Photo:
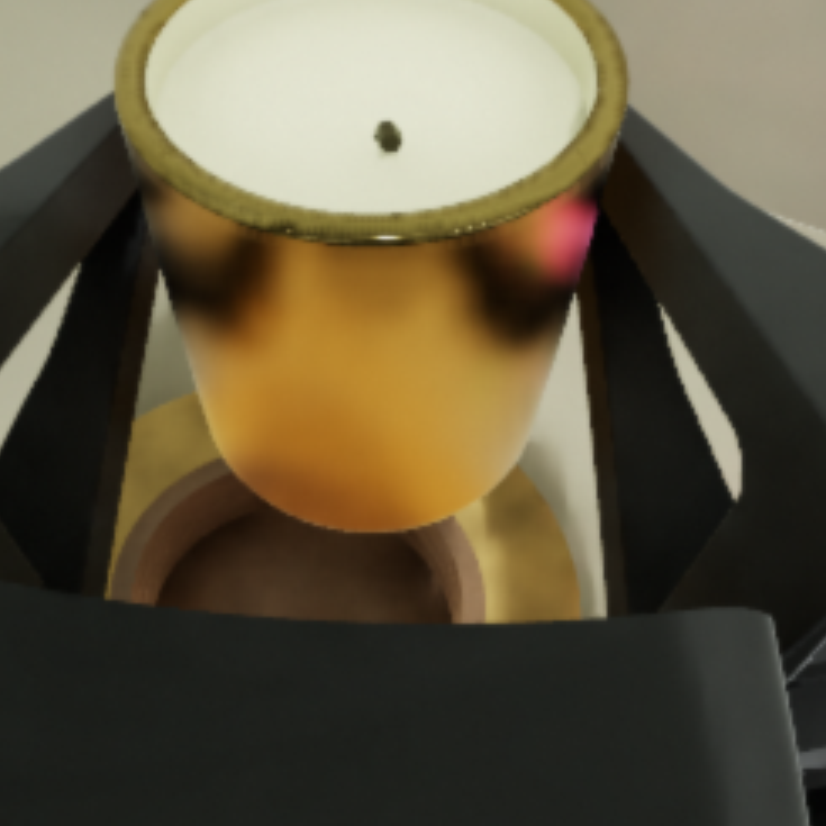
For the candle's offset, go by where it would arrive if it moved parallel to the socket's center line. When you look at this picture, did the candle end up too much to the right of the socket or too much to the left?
right
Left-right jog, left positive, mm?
12.4 mm
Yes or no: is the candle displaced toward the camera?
No
